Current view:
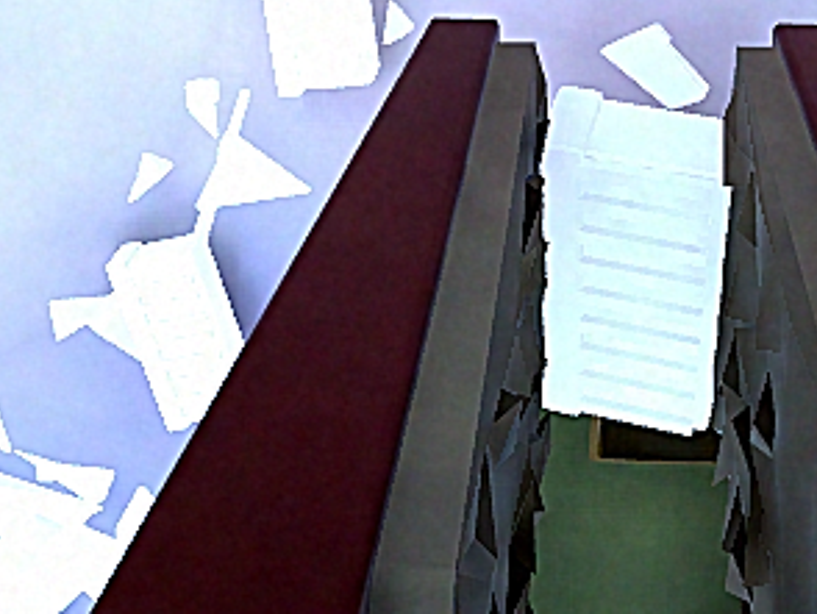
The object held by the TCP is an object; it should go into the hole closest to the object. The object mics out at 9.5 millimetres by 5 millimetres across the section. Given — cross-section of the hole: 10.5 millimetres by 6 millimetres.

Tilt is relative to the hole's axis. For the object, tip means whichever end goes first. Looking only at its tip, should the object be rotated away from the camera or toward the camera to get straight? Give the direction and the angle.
Toward the camera, 19°

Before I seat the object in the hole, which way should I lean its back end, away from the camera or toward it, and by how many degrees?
Away from the camera, by 19 degrees.

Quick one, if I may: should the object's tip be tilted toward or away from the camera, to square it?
Toward

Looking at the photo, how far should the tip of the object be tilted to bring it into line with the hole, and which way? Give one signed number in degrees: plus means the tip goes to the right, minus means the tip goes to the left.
2°

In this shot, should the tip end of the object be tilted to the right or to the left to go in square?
It should be tilted to the right.

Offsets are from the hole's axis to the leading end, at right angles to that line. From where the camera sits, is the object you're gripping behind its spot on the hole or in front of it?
In front

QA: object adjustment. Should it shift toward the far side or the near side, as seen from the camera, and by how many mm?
Far side, 8.5 mm

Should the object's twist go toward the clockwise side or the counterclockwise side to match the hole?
counterclockwise

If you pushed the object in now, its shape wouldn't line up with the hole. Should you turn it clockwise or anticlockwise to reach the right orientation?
Turn it anticlockwise.

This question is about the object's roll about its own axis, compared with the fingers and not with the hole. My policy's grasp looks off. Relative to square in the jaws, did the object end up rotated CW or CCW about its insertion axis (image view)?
CW

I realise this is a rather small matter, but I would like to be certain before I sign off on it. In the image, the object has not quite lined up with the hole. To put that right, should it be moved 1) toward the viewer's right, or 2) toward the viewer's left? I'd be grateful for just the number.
1

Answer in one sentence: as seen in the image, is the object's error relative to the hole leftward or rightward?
Its error is leftward.
